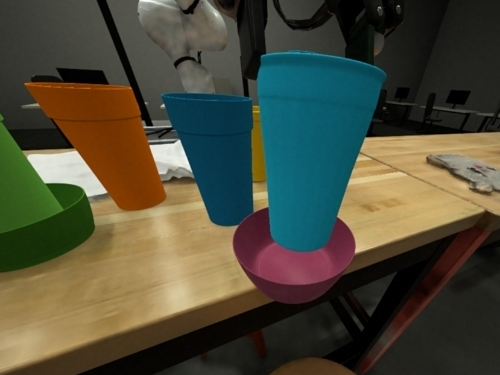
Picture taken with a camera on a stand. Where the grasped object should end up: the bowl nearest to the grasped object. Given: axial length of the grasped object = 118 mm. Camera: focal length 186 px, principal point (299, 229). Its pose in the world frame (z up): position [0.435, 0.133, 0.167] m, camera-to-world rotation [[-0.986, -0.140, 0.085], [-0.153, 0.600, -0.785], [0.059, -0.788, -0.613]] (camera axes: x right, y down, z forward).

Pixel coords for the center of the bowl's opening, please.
(295, 234)

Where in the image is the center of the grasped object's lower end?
(300, 235)

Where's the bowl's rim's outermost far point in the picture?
(297, 204)

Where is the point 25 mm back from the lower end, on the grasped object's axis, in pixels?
(302, 211)

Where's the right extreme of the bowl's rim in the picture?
(353, 238)

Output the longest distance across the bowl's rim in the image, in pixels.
121

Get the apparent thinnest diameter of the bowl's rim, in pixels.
79

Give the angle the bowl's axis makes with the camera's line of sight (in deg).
50.5

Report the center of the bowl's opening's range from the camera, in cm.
18.6 cm

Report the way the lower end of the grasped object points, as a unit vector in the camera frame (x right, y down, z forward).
[-0.10, 0.84, 0.53]

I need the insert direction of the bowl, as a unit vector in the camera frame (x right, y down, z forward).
[-0.06, 0.79, 0.61]

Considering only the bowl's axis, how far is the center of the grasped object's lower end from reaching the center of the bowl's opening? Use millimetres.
8.1 mm

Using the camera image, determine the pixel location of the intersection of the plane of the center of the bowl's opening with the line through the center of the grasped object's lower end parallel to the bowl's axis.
(299, 241)

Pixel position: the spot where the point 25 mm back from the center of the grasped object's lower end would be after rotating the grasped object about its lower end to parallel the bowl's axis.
(301, 212)

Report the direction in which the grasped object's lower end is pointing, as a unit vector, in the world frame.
[0.02, 0.10, -0.99]

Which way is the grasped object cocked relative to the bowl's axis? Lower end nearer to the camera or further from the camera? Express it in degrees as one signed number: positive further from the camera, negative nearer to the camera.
-5.6

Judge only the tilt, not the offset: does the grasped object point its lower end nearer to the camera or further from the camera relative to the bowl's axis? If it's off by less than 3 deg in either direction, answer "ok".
nearer

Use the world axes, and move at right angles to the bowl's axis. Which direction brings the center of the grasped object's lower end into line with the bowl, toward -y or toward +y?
-y

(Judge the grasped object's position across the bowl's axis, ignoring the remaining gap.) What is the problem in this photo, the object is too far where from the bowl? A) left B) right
B

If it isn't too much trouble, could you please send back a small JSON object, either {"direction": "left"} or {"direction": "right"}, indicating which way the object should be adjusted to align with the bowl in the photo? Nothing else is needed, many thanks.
{"direction": "left"}

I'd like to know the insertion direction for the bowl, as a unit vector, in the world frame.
[0.00, 0.00, -1.00]

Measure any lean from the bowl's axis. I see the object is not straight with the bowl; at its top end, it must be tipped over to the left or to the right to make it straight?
It must be tipped to the left.

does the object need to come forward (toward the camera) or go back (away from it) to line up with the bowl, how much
back, 10.3 mm

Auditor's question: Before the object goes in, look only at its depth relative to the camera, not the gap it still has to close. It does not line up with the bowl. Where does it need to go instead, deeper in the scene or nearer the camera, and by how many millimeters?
Deeper in the scene, 10.3 mm
